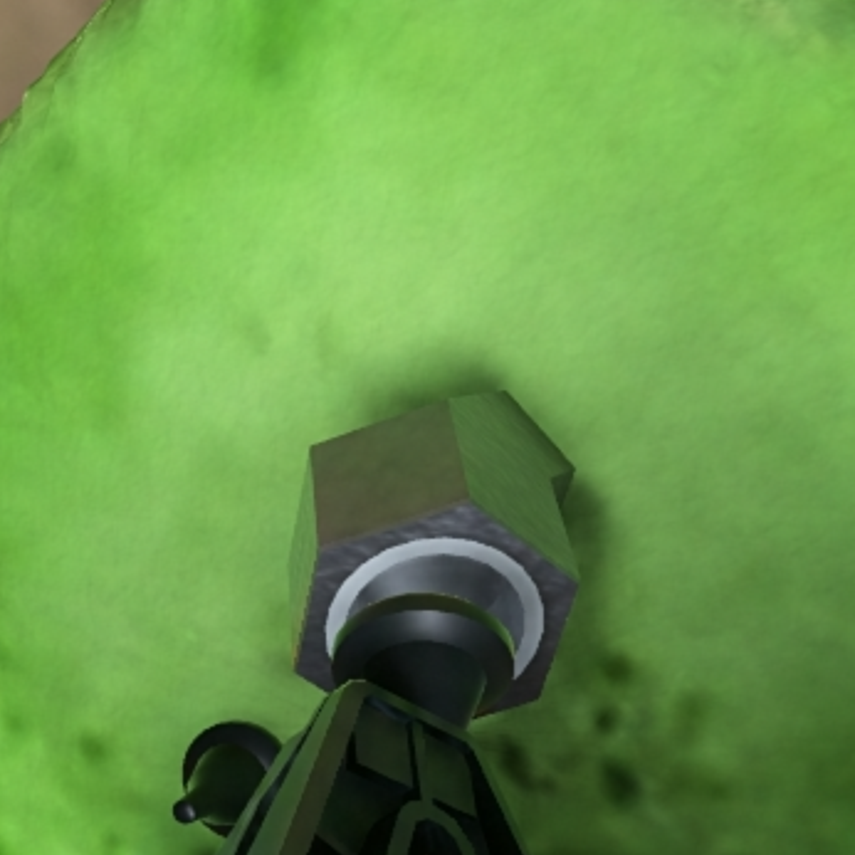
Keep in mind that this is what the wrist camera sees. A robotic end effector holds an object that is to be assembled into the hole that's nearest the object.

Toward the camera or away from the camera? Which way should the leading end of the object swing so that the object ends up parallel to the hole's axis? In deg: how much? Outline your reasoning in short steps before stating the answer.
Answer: Leading end at (422, 646)
10 mm back along its center line: (422, 739)
If it were straight, that would be at (434, 721)
The difference has a component of 18.0 px away from the camera
At about 9.1 px/mm, that's 18.0 / 9.1 = 2.0 mm
Its rear end leans asin(2.0 / 10) = 12° that way, so its leading end points toward the camera
=> 12° away
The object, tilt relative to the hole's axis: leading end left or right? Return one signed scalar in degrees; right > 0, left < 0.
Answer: 7
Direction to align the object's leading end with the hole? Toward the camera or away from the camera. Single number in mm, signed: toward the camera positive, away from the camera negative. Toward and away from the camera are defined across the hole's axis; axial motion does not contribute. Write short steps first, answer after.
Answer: Leading end at (422, 646), hole at (434, 629)
Gap along the axis ≈ 11.1 mm
Pushed straight in, it lands at (411, 573)
Its miss has a component of 59.4 px toward the camera
Scale that way ≈ 8.57 px/mm
Offset = 59.4 / 8.57 = 6.9 mm
=> -6.9
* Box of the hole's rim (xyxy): [343, 553, 524, 699]
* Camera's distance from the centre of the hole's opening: 13.8 cm
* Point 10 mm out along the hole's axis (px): (446, 696)
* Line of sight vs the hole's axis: 38°
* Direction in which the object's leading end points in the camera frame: [0.03, -0.81, 0.59]
